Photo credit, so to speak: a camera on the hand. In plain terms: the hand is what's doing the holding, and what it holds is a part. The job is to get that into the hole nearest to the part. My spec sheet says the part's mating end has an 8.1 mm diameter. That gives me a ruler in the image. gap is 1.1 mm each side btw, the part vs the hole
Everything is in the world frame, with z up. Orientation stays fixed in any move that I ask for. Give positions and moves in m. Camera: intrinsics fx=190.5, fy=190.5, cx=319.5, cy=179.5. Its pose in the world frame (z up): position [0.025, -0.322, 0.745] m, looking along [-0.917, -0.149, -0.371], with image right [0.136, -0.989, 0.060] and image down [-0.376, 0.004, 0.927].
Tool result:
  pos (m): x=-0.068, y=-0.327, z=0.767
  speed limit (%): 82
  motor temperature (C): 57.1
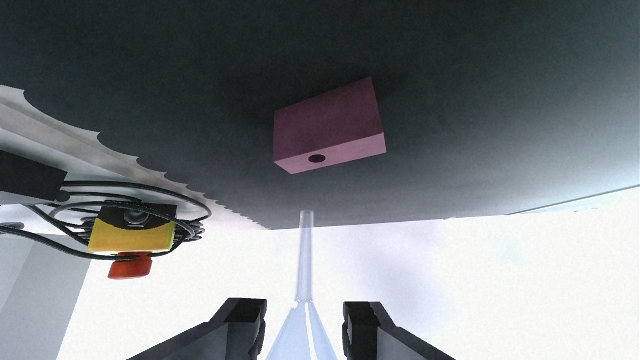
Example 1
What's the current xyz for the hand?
x=-0.068, y=-0.327, z=0.767
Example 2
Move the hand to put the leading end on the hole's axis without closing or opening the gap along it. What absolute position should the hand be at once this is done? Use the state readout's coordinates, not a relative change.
x=-0.075, y=-0.335, z=0.767
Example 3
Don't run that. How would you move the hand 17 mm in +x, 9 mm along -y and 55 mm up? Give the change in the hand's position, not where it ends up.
x=0.017, y=-0.009, z=0.055
